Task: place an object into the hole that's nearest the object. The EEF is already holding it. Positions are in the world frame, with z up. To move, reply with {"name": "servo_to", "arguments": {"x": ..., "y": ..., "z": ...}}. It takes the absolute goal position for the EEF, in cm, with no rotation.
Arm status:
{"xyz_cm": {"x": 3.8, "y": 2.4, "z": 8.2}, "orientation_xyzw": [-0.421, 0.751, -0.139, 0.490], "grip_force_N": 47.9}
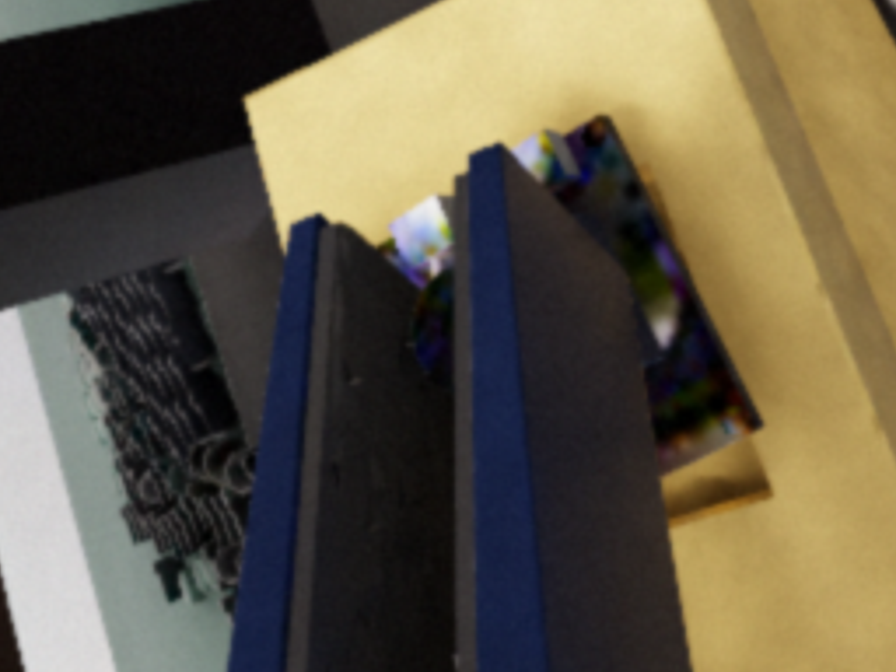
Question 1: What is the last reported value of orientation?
[-0.421, 0.751, -0.139, 0.490]
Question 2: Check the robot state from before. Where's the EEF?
{"x": 3.8, "y": 2.4, "z": 8.2}
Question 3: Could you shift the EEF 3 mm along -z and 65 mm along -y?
{"name": "servo_to", "arguments": {"x": 3.8, "y": -4.1, "z": 7.9}}
